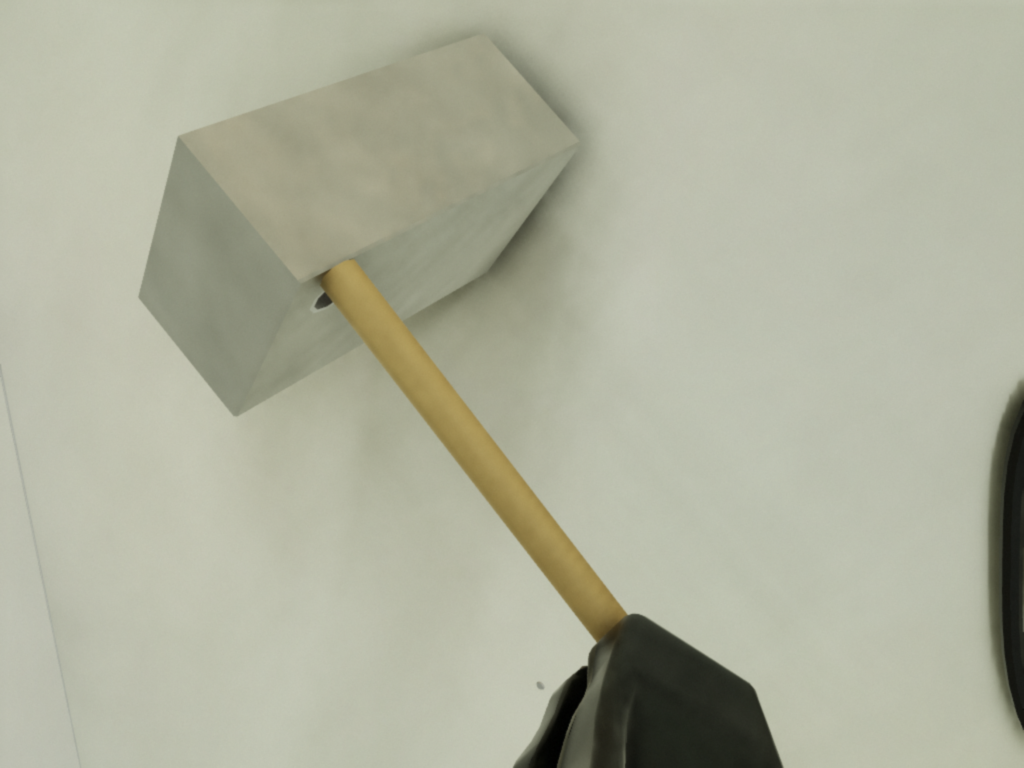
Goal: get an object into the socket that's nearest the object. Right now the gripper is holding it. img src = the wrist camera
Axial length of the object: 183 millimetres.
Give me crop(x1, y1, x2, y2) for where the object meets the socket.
crop(270, 200, 510, 440)
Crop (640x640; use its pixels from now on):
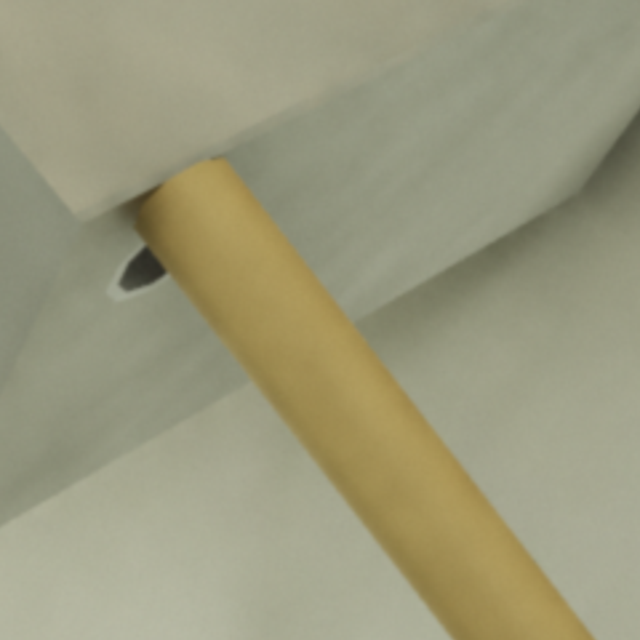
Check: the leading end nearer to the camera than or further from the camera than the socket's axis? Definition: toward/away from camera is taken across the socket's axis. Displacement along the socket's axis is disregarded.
nearer
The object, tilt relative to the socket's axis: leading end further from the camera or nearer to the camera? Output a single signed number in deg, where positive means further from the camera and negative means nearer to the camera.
+5
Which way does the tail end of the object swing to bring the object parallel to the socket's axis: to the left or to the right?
right
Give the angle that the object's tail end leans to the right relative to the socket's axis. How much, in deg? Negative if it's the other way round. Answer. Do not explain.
-2
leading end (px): (183, 198)
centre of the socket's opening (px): (170, 248)
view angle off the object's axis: 67°
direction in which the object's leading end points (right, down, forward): [-0.61, -0.77, 0.20]
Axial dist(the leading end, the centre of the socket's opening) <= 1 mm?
yes
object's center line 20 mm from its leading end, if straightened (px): (406, 465)
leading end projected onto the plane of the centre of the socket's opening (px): (177, 191)
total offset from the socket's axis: 0.0082 m
